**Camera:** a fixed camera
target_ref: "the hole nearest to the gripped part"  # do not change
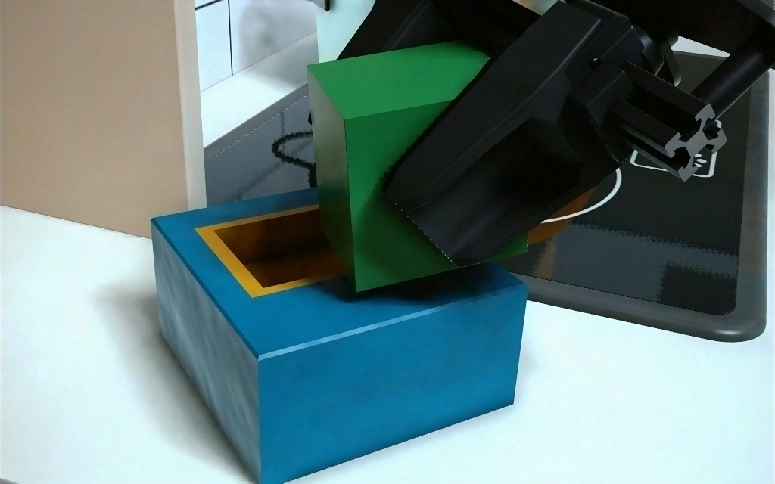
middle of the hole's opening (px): x=320, y=239
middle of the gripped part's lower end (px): x=420, y=239
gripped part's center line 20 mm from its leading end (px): x=419, y=156
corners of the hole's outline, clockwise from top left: x=212, y=230, x=367, y=199, x=429, y=248, x=263, y=288
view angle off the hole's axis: 63°
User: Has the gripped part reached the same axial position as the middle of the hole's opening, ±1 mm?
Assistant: no
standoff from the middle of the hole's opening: 7.0 mm
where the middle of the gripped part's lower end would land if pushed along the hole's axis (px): x=419, y=267
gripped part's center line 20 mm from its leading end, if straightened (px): x=426, y=151
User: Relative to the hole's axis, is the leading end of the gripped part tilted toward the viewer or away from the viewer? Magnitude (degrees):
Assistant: 7° away
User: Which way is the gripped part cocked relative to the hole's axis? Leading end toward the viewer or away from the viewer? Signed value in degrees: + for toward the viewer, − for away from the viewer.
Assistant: -7
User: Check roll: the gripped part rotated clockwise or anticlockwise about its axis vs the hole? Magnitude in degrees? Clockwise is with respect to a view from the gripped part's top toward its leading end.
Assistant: 11° clockwise
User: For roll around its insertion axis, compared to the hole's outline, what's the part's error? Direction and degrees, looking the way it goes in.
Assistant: Clockwise 11°
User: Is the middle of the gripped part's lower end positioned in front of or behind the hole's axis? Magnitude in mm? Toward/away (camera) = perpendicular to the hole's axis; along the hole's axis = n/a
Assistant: 11.8 mm in front
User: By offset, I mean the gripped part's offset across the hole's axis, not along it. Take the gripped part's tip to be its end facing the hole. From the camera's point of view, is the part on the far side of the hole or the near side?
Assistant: The near side
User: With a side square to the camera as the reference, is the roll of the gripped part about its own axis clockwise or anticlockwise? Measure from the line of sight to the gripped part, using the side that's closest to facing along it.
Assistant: anticlockwise
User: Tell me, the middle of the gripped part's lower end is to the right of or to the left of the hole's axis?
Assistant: right
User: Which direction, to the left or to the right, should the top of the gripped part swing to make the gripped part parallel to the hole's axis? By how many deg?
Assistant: 4° right
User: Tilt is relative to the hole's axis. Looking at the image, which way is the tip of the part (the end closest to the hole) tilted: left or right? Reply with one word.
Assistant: right
